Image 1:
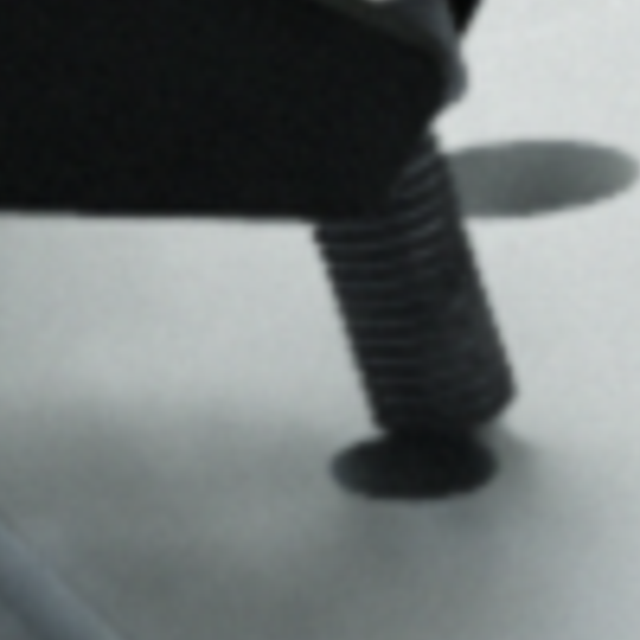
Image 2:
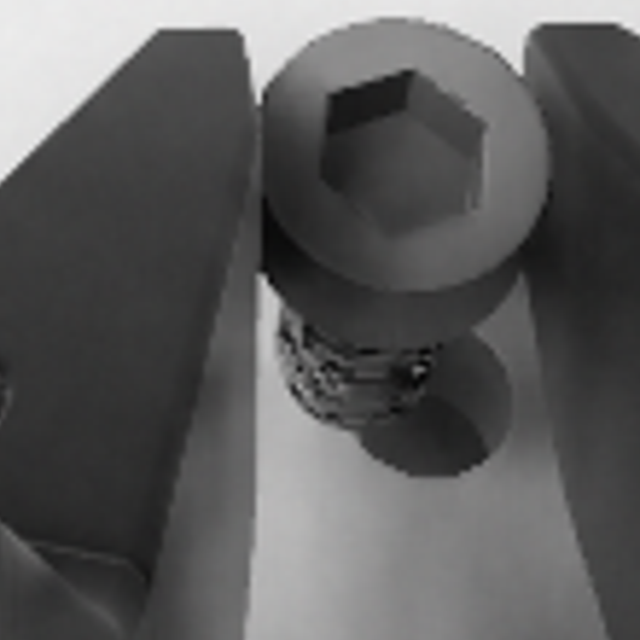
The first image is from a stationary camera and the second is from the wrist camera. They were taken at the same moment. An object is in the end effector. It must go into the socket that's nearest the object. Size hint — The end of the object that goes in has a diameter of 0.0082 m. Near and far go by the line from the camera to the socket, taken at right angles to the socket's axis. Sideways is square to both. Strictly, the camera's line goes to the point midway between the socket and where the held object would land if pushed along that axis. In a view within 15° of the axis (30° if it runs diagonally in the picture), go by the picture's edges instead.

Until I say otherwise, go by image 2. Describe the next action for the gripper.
Tilt the object's tail end 7.2 degrees to the far side, pivoting on its leading end. Move the object 4 mm right. Then guide it straight in.
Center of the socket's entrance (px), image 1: (412, 464)
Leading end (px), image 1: (444, 409)
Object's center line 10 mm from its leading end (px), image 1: (398, 263)
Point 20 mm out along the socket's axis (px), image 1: (363, 162)
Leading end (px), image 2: (353, 353)
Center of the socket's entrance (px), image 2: (427, 394)
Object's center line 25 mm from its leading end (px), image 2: (396, 174)
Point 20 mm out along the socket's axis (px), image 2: (469, 213)
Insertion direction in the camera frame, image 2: [0.03, 0.61, 0.79]
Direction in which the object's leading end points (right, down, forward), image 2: [0.03, 0.51, 0.86]
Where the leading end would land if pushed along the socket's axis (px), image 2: (350, 368)
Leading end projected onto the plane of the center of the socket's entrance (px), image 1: (448, 435)

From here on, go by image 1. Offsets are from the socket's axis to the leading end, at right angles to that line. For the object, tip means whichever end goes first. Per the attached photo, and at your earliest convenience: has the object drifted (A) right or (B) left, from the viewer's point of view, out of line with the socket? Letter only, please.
A

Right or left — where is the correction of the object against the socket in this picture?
Left
